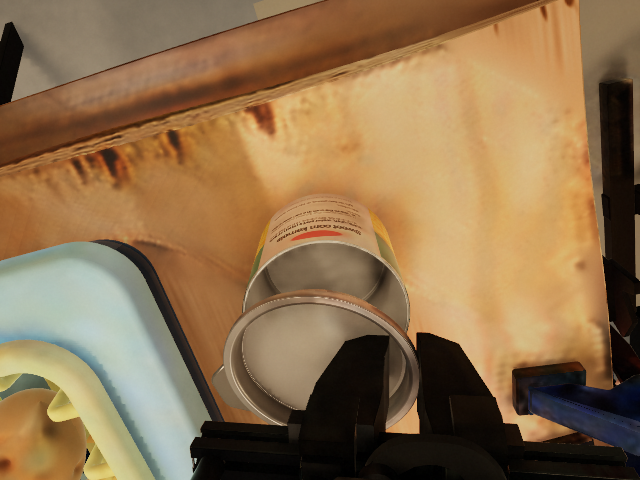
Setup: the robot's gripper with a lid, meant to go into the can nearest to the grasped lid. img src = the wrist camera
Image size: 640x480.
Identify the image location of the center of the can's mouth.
[326, 317]

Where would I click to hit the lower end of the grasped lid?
[323, 355]

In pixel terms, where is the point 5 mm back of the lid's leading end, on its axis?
[321, 366]

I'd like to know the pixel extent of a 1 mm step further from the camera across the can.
2.4

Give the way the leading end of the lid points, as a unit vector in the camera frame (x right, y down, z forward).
[0.14, -0.51, 0.85]

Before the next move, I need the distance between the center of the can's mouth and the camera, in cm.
18.6 cm

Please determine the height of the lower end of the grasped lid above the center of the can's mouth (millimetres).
18.5

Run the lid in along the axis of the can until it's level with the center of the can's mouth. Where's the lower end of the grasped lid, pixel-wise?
[322, 325]

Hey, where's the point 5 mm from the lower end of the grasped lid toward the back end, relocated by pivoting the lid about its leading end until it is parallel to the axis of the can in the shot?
[323, 364]

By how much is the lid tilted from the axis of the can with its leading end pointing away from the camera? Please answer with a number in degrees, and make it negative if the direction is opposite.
-9

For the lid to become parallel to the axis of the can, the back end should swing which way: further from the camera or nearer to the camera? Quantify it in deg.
9° nearer

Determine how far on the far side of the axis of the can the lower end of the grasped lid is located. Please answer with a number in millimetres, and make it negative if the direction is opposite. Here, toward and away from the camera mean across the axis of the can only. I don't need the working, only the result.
3.3

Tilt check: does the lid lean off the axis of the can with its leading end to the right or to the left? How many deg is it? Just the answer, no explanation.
8° right
